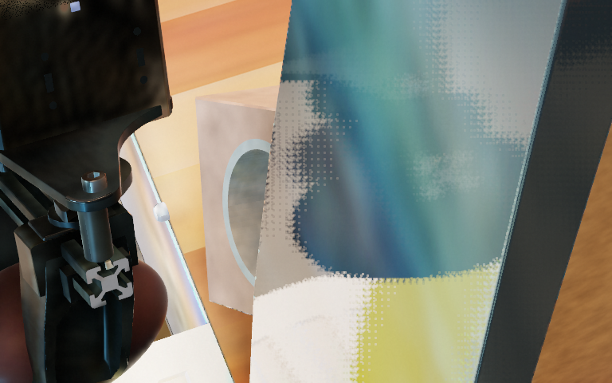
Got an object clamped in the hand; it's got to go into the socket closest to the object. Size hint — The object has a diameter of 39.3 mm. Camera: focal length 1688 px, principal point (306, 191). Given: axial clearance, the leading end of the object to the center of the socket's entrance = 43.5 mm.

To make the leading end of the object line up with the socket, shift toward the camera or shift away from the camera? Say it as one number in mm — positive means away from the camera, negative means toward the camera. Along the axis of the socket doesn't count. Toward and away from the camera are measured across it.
13

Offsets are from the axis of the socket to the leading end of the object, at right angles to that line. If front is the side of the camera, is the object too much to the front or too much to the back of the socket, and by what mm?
Too much to the front, 13 mm.

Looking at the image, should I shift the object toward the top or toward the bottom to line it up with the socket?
Shift it toward the top of the image.

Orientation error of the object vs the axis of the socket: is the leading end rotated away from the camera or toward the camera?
Toward

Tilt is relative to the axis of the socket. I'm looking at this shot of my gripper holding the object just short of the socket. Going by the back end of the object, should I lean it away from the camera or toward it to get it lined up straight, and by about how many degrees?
Toward the camera, 5°

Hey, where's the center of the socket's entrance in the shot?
(264, 218)

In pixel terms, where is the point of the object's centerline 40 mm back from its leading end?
(29, 340)

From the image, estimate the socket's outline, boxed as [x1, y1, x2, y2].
[227, 149, 302, 286]

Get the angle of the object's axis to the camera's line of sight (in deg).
68 degrees

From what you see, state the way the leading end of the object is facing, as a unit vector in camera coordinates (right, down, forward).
[0.82, -0.32, 0.47]

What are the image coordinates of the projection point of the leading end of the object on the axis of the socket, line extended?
(131, 242)

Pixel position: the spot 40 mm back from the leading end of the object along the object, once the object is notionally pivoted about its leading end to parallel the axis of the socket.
(26, 313)

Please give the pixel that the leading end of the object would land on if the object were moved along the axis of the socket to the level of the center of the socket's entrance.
(296, 259)
